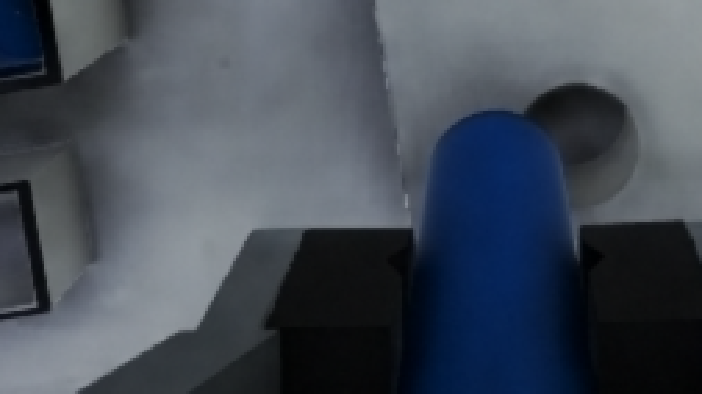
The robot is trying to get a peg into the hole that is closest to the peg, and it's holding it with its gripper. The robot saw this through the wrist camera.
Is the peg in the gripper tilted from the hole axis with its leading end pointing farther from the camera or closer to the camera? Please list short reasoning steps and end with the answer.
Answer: If it were straight, the peg would be seen about 25° from end-on
It's seen about 28° from end-on
Its tail end leans 28 - 25 = 3° farther from the camera, so its leading end points closer to the camera
Answer: closer
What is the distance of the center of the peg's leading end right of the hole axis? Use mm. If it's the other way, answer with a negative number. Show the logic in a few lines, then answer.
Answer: Leading end at (495, 173), hole at (576, 146)
Gap along the axis ≈ 13.0 mm
Pushed straight in, it lands at (496, 129)
Its miss has a component of 78.4 px left
Scale that way ≈ 7.46 px/mm
Offset = 78.4 / 7.46 = 10.5 mm
Answer: -10.5
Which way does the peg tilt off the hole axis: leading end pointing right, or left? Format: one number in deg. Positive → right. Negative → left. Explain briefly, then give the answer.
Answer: Leading end at (495, 173)
30 mm back along its center line: (496, 356)
If it were straight, that would be at (492, 334)
The difference has a component of 2.0 px right
At about 11.86 px/mm, that's 2.0 / 11.86 = 0.2 mm
Its tail end leans asin(0.2 / 30) = 0° that way
Answer: 0
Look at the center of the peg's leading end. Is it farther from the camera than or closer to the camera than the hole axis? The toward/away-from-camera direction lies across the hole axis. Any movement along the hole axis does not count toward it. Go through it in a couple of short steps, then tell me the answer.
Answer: Leading end at (495, 173), hole at (576, 146)
Gap along the axis ≈ 13.0 mm
Pushed straight in, it lands at (496, 129)
Its miss has a component of 25.5 px closer to the camera
Scale that way ≈ 7.4 px/mm
Offset = 25.5 / 7.4 = 3.4 mm
Answer: closer
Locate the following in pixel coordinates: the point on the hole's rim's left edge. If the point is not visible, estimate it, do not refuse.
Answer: (514, 153)
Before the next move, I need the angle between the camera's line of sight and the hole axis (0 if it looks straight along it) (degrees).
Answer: 23°
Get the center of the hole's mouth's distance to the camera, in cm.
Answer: 12.6 cm
